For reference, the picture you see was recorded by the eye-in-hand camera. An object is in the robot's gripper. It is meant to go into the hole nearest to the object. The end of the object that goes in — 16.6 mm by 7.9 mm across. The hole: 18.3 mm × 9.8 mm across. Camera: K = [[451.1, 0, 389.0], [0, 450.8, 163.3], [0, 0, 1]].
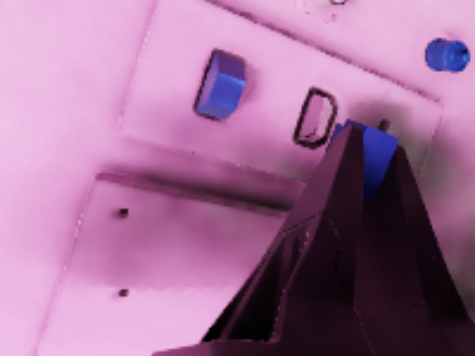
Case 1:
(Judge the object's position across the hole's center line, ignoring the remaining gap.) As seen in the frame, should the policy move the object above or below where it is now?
Above
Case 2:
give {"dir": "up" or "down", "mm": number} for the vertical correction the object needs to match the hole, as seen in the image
{"dir": "up", "mm": 6.5}
